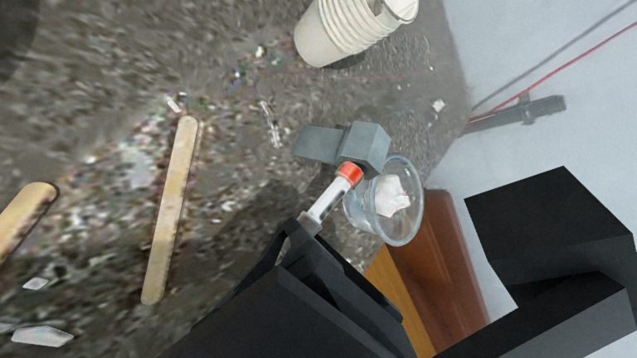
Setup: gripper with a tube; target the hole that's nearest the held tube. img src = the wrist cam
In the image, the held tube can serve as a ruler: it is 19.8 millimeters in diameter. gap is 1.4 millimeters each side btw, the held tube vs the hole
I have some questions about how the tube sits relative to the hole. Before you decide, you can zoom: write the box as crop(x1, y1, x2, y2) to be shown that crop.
crop(270, 130, 410, 270)
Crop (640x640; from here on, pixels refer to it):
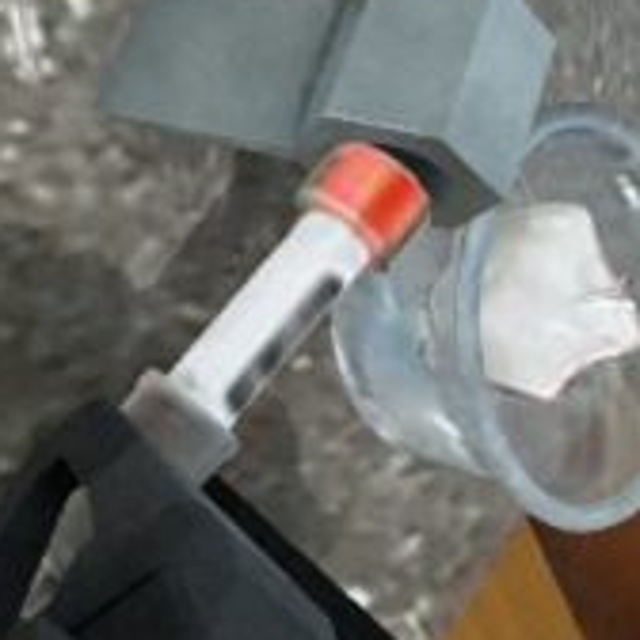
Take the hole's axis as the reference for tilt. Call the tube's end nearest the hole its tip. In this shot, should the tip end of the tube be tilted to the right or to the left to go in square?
It should be tilted to the left.
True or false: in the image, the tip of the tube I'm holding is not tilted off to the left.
True
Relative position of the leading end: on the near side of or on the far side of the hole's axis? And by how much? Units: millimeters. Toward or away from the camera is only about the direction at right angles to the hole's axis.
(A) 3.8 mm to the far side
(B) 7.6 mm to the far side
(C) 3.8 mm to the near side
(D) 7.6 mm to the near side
D
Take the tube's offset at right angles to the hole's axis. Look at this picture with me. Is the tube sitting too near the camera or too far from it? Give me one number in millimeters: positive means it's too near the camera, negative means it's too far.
+7.6 mm
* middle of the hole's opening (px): [393, 176]
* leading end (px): [387, 177]
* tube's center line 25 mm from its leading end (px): [294, 287]
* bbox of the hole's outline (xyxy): [331, 141, 456, 208]
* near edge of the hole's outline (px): [402, 149]
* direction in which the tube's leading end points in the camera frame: [0.64, -0.73, 0.23]
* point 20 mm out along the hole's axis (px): [357, 276]
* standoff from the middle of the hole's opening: 4.1 mm
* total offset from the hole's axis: 7.7 mm
